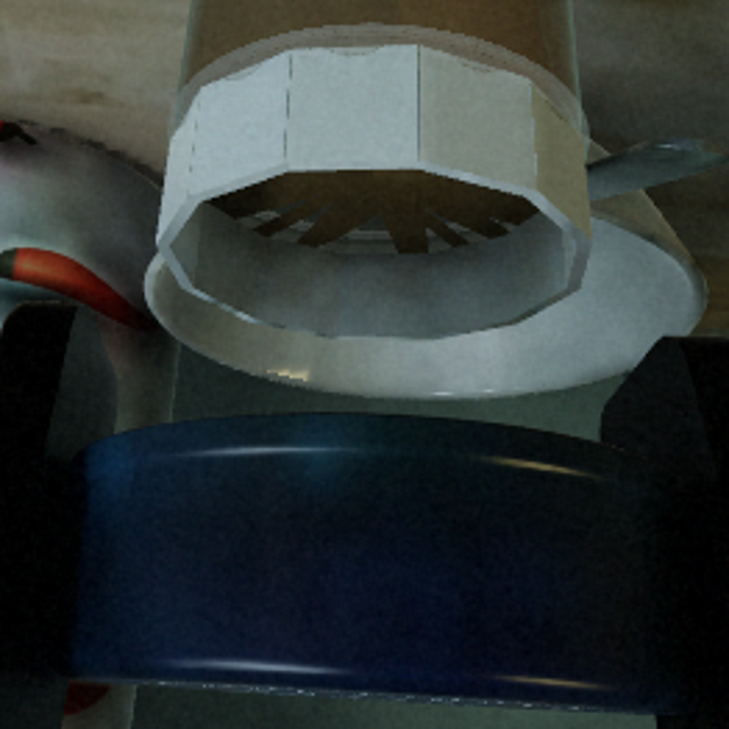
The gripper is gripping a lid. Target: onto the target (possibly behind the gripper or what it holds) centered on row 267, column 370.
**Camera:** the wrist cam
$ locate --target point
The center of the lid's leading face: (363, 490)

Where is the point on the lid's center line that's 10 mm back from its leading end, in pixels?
(363, 613)
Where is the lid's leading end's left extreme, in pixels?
(79, 479)
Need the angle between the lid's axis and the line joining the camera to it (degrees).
79
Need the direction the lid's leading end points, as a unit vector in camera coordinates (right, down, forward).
[0.05, -0.88, 0.48]
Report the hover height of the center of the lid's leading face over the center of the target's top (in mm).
24.5
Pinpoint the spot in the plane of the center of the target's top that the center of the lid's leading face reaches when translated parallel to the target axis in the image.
(369, 241)
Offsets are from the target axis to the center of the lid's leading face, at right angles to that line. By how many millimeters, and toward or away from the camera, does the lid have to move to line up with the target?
6.3 mm away from the camera.
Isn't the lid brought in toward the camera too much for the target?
Yes
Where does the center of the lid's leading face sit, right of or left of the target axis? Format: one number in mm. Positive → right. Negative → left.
-0.2
